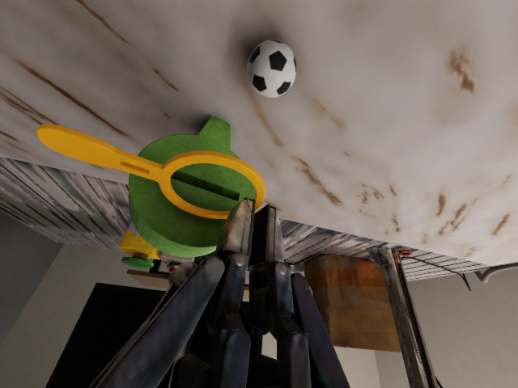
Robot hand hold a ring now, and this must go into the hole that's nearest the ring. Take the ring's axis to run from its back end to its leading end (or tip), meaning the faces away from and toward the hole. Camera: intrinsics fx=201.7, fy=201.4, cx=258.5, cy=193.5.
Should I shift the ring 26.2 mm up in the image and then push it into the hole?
No. Tilt the ring's back end 5° down in the image, pivoting on its leading end. Then make that move, and guide it straight in.
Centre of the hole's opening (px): (202, 184)
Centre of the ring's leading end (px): (199, 213)
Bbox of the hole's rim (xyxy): [158, 165, 239, 201]
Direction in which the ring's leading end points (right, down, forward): [-0.50, 0.50, 0.71]
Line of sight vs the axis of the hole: 33°
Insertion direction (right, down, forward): [-0.49, 0.43, 0.76]
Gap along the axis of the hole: 3.0 mm
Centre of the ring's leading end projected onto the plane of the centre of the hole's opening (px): (197, 215)
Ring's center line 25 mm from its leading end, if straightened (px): (209, 199)
